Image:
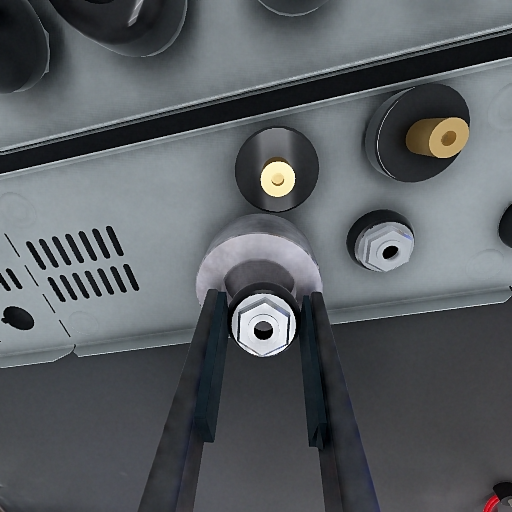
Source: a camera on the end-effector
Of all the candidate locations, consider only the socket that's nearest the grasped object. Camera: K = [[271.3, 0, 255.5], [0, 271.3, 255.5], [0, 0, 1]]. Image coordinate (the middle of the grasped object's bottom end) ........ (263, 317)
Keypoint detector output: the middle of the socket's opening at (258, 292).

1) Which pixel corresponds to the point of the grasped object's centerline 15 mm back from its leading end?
(263, 330)
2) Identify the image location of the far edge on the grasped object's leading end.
(262, 352)
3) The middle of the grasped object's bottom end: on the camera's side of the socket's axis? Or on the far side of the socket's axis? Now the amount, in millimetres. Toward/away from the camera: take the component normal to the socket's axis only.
far side, 6.1 mm
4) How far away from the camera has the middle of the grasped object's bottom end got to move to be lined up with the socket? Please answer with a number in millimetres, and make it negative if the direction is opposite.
-6.1
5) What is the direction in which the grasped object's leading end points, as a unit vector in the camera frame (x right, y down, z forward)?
[0.04, -0.09, 1.00]
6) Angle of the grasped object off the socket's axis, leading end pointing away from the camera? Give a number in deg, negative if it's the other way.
20
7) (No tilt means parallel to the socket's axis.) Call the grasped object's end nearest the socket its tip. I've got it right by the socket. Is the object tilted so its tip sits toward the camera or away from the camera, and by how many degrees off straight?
Tip away from the camera, 20°
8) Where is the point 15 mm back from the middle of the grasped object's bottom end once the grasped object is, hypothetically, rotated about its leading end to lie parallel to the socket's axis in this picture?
(263, 343)
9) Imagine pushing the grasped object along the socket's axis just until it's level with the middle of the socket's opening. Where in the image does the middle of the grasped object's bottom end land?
(264, 304)
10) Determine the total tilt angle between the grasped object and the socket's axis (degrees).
20°
